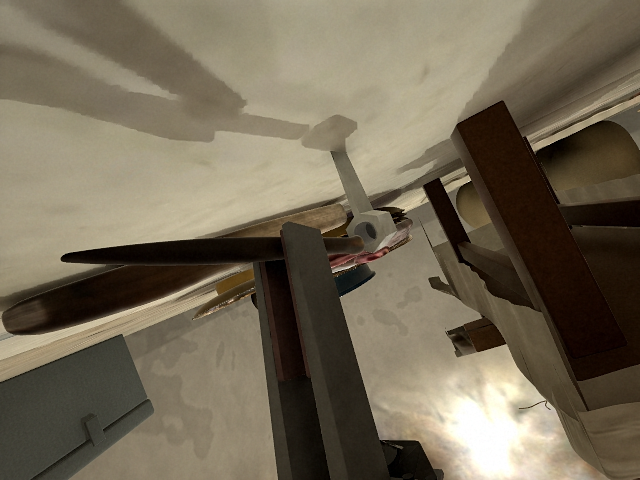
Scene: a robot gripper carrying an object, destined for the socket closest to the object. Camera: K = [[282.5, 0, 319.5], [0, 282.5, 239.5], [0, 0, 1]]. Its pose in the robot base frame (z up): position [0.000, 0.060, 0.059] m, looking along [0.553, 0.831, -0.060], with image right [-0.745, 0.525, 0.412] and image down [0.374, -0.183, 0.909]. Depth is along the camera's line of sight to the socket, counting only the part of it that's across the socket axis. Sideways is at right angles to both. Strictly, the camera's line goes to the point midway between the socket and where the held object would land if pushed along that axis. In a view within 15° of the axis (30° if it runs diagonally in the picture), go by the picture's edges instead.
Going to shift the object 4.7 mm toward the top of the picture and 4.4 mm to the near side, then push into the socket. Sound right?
Not yet. Tilt the object's back end 11 degrees toward the bottom of the picture, pivoting on its leading end. Then make that move, and guide it straight in.
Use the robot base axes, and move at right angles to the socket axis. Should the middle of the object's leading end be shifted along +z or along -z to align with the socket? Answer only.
-z
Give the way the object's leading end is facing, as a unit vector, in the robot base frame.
[0.00, 0.98, 0.19]
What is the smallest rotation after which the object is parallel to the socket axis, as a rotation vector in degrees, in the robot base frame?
[-11, 0, 0]
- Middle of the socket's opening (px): (364,233)
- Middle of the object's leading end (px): (356,245)
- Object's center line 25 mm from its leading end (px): (333,246)
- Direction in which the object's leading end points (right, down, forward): [0.59, -0.01, 0.80]
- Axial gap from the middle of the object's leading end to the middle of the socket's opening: 7.5 mm
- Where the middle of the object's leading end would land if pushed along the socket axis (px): (362,242)
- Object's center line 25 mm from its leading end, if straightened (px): (337,254)
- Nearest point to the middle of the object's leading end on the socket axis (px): (359,235)
